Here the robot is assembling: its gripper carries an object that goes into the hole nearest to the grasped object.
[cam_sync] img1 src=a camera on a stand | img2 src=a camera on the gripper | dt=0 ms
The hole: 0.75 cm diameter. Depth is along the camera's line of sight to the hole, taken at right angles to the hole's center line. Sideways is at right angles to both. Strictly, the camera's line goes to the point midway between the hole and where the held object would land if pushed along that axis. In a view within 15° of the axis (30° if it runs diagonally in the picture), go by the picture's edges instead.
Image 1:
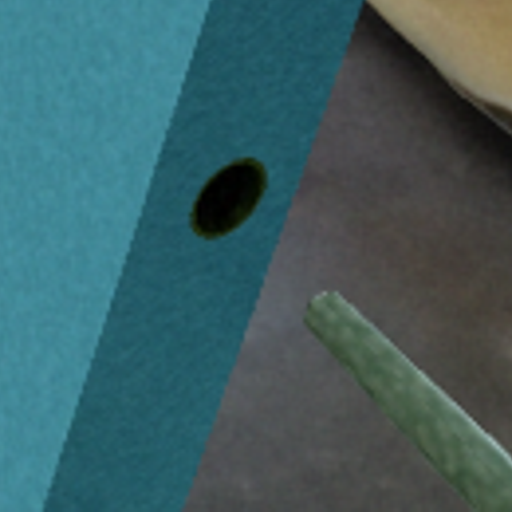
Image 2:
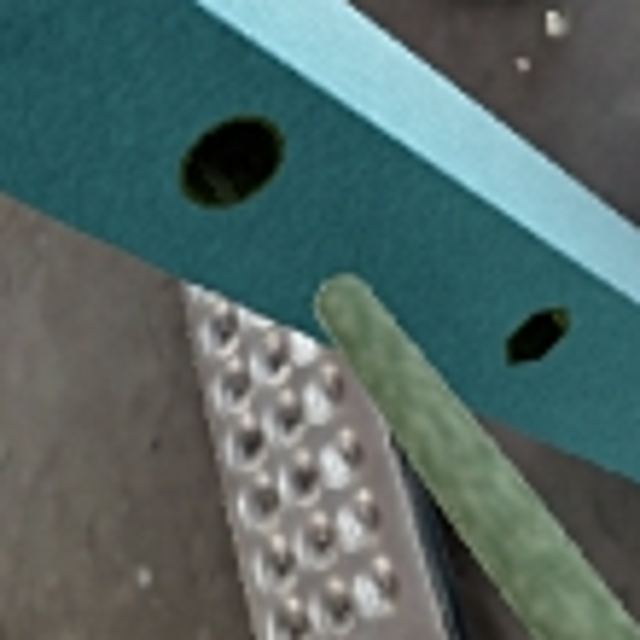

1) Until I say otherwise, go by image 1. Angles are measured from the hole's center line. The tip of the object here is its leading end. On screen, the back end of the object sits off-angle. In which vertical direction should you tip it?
Up
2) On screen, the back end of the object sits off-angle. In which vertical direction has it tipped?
Down
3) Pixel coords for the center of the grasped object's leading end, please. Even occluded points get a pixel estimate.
[315, 303]
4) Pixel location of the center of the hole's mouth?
[229, 198]
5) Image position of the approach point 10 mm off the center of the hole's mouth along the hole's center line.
[298, 261]
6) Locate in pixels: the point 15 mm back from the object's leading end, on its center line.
[424, 414]
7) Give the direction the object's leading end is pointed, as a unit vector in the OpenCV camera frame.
[-0.61, -0.52, 0.60]
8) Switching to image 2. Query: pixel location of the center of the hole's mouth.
[232, 162]
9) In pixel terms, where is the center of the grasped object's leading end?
[331, 287]
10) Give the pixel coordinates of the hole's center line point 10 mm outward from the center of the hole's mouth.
[290, 247]
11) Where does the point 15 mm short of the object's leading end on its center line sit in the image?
[444, 443]
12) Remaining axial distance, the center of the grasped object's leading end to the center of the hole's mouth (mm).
13.4 mm
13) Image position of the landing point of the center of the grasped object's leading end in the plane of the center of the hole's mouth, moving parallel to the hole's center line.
[250, 172]
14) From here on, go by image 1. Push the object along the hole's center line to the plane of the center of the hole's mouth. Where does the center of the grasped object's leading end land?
[222, 218]
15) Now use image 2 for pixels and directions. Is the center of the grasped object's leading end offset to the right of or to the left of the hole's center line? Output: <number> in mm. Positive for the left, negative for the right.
-0.7
